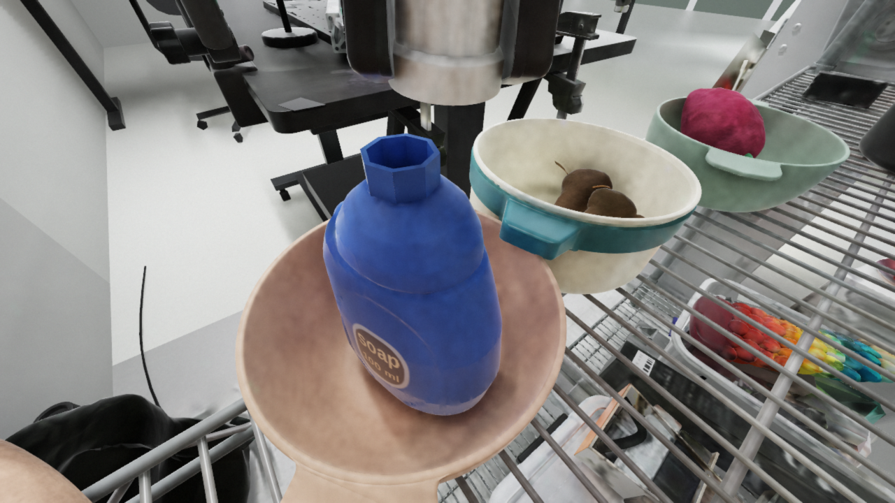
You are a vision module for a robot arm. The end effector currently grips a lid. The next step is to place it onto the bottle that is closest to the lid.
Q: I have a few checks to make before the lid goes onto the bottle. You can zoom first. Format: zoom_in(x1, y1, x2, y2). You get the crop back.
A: zoom_in(320, 0, 560, 240)
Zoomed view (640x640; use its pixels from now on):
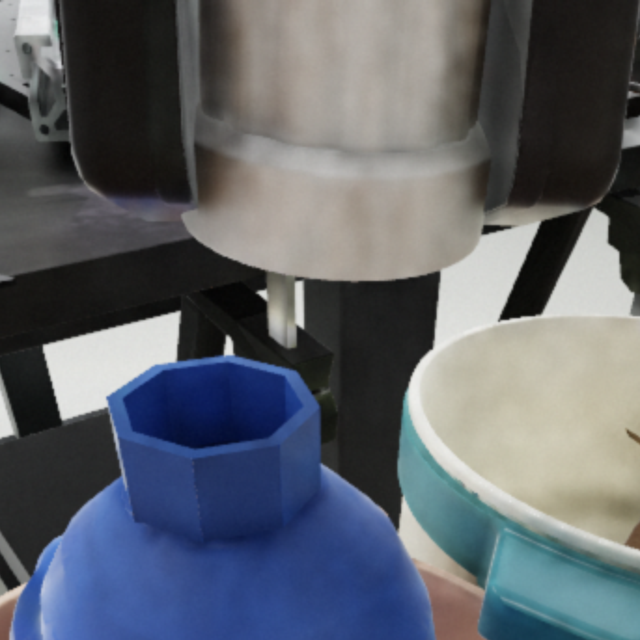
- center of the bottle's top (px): [213, 400]
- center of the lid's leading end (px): [331, 223]
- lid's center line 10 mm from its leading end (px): [340, 74]
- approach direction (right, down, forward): [-0.01, 0.69, 0.72]
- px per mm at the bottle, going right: 11.0
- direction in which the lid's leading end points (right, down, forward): [-0.07, 0.68, 0.73]
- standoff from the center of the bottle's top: 14.0 mm
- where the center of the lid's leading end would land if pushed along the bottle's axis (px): [331, 384]

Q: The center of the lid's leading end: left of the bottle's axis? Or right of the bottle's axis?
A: right

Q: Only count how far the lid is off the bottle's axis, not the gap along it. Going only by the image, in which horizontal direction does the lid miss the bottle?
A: Rightward

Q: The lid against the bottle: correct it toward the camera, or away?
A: toward the camera

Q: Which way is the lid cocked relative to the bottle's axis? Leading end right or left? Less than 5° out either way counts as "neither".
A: neither

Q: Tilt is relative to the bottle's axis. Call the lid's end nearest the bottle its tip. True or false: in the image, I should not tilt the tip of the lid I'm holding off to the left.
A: True
